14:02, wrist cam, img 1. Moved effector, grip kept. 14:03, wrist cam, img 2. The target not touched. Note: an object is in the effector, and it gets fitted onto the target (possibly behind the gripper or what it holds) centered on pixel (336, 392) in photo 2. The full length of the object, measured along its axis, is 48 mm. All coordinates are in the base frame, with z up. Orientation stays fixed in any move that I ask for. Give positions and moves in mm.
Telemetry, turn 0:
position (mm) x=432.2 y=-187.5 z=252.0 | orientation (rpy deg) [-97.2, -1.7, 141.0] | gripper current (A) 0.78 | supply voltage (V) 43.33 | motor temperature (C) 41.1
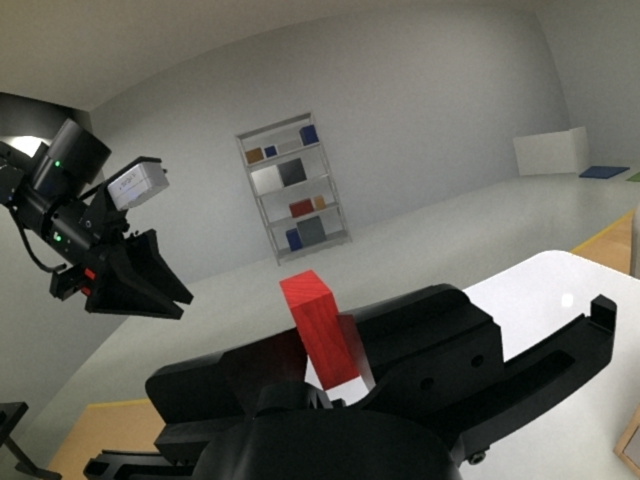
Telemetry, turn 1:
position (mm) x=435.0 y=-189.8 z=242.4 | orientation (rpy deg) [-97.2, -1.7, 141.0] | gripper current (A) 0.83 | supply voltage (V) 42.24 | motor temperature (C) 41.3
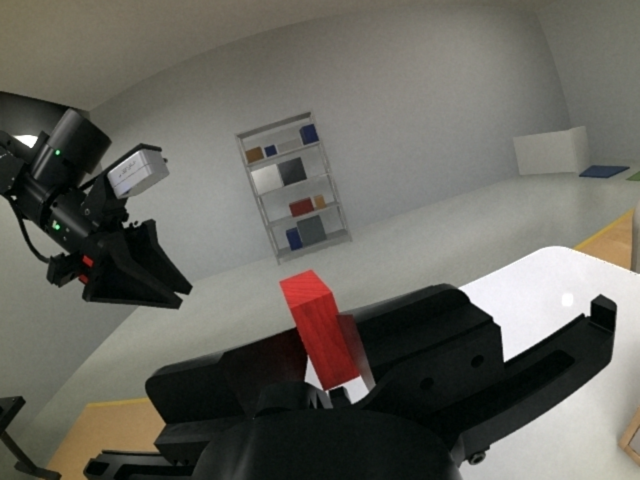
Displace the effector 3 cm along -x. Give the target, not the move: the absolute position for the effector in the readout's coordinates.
x=405.0 y=-189.8 z=242.4
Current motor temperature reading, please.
41.3 C
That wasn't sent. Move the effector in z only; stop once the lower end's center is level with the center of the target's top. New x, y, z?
x=435.0 y=-189.8 z=220.8
